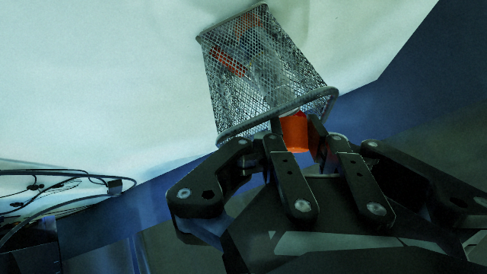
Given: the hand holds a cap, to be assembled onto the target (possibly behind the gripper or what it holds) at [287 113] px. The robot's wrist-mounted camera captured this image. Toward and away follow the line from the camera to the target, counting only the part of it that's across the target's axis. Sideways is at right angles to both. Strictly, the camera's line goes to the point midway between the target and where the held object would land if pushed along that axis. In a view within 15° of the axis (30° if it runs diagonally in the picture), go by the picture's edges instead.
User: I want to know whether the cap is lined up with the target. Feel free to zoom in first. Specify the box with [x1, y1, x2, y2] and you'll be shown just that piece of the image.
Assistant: [240, 70, 340, 170]
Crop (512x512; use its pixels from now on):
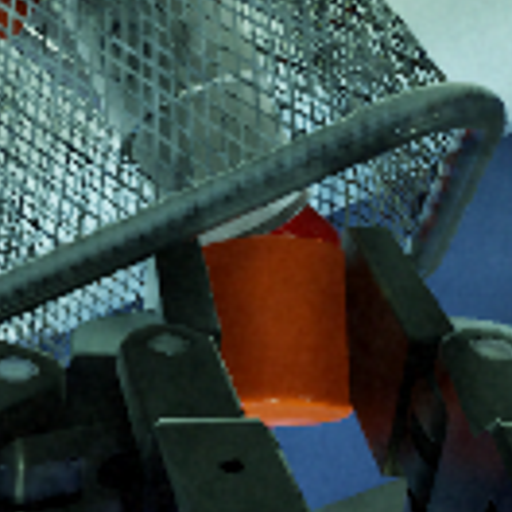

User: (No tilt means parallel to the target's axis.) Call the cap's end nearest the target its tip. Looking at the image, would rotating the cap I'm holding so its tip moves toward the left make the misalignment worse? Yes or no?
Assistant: No

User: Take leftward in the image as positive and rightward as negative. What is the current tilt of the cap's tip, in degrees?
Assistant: -22°

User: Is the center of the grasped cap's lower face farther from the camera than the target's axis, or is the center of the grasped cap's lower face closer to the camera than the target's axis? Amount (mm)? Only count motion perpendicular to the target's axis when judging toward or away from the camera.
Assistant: Farther, 2.0 mm
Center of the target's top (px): (244, 223)
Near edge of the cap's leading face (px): (249, 235)
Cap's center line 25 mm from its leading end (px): (264, 415)
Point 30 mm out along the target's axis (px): (323, 393)
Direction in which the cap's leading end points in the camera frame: [0.02, -0.98, 0.21]
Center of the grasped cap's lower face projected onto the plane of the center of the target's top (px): (244, 227)
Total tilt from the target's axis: 22°
